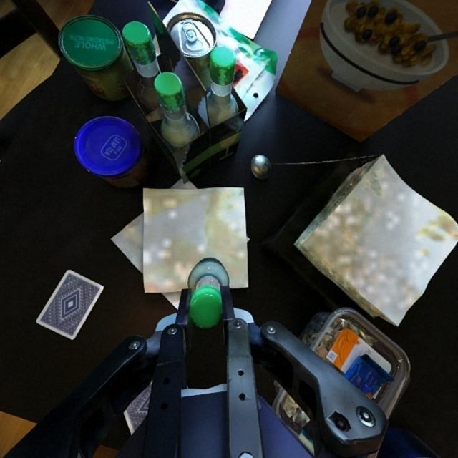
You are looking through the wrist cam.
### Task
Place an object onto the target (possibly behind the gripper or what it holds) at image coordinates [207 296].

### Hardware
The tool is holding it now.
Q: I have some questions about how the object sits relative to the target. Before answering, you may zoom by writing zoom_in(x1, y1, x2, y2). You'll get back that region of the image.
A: zoom_in(150, 250, 250, 350)
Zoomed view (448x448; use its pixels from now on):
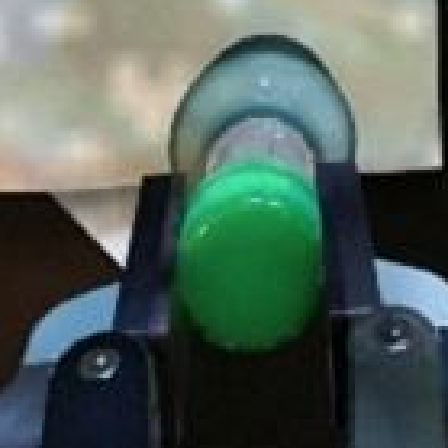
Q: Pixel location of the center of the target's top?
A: (256, 209)
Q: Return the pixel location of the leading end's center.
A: (256, 226)
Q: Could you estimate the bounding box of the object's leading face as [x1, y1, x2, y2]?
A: [184, 156, 327, 296]
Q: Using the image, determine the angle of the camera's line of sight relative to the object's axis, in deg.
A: 22°
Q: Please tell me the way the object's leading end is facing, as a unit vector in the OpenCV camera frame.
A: [-0.08, -0.03, 1.00]
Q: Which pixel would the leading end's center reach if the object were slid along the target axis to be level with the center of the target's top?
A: (256, 223)
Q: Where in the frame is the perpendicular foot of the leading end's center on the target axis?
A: (256, 212)
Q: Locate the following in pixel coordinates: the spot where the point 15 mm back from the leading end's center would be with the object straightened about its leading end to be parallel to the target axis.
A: (254, 251)
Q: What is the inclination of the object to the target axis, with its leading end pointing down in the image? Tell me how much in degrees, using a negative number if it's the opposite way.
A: -7
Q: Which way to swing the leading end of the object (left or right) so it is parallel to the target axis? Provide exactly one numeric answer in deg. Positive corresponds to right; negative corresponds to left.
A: -1
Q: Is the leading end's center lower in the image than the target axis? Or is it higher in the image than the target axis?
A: Lower
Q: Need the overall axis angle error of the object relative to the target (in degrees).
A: 7°
